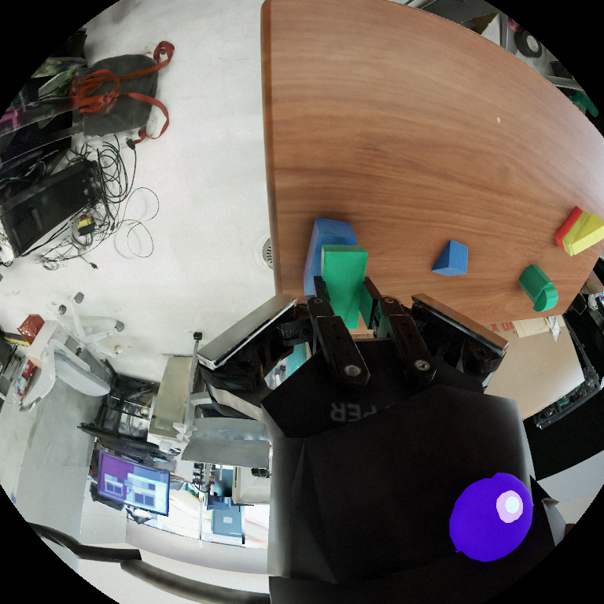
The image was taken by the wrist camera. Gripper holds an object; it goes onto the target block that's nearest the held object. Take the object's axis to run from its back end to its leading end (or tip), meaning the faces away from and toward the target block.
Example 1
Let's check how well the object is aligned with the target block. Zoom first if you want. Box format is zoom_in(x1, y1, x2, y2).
zoom_in(270, 190, 430, 350)
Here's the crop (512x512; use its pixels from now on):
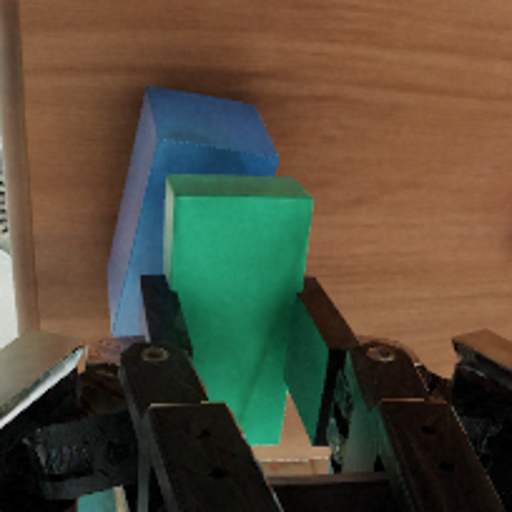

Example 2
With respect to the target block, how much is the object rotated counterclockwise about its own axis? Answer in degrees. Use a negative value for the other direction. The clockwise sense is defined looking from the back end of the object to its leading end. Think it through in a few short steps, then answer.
Across its leading end, its midline runs from (160, 301) to (281, 301)
Matched to the target block, that would run from (161, 292) to (279, 310)
So it's rolled about 9° counterclockwise
Answer: 9

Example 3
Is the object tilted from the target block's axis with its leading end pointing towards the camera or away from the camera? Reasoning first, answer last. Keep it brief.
If it were straight, the object would be seen about 41° from end-on
It's seen about 28° from end-on
Its back end leans 41 - 28 = 13° towards the camera, so its leading end points away from the camera
Answer: away

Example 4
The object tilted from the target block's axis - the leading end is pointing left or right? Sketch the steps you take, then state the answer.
Leading end at (221, 301)
10 mm back along its center line: (229, 322)
If it were straight, that would be at (228, 330)
The difference has a component of 2.2 px right
At about 4.59 px/mm, that's 2.2 / 4.59 = 0.5 mm
Its back end leans asin(0.5 / 10) = 3° that way, so its leading end points left
Answer: left

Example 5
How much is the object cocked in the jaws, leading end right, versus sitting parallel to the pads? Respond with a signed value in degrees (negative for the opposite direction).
-1

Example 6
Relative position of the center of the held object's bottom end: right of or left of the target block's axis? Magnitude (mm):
4.8 mm right

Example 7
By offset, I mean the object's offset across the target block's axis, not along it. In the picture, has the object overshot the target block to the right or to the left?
It has overshot to the right.
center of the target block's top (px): (190, 253)
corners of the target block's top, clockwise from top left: (157, 137), (282, 158), (215, 348), (109, 336)
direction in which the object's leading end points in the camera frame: [-0.03, -0.51, 0.86]
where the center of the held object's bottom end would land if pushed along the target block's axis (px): (209, 252)
